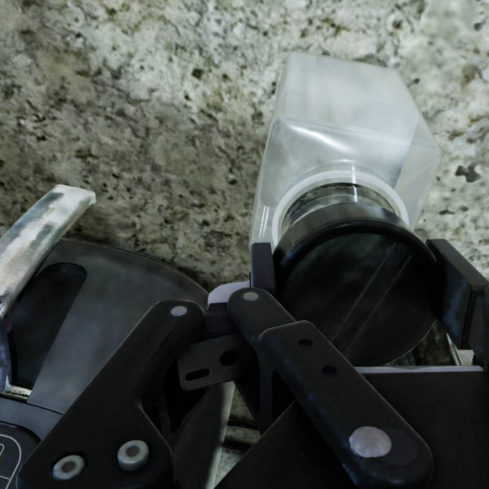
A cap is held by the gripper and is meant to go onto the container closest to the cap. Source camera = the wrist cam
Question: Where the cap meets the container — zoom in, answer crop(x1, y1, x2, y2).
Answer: crop(250, 140, 480, 370)
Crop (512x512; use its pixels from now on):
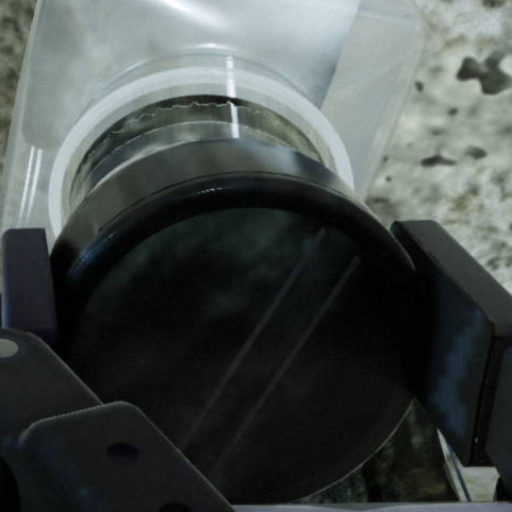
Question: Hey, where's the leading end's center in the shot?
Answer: [212, 300]
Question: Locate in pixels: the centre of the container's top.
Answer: [200, 254]
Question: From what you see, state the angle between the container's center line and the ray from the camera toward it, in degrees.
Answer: 36
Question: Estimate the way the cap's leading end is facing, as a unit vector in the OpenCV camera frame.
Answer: [0.02, -0.38, 0.92]
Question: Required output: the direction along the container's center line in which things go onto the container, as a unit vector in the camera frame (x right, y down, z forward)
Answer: [0.13, -0.56, 0.82]
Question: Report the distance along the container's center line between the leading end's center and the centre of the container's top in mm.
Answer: 17 mm
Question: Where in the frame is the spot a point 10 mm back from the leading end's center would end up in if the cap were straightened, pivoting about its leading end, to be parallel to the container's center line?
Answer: [215, 341]
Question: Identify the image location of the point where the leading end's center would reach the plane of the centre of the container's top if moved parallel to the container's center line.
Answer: [207, 241]
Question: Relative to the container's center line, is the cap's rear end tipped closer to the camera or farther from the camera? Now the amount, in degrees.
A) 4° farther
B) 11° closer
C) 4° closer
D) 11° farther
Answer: B
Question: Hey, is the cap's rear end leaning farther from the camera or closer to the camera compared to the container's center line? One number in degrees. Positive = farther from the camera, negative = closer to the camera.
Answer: -11
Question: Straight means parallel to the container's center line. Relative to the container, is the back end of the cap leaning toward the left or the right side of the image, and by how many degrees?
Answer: Toward the right side, 8 degrees
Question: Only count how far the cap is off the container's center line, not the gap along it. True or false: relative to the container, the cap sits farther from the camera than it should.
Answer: False
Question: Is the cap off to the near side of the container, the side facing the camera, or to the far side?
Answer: near
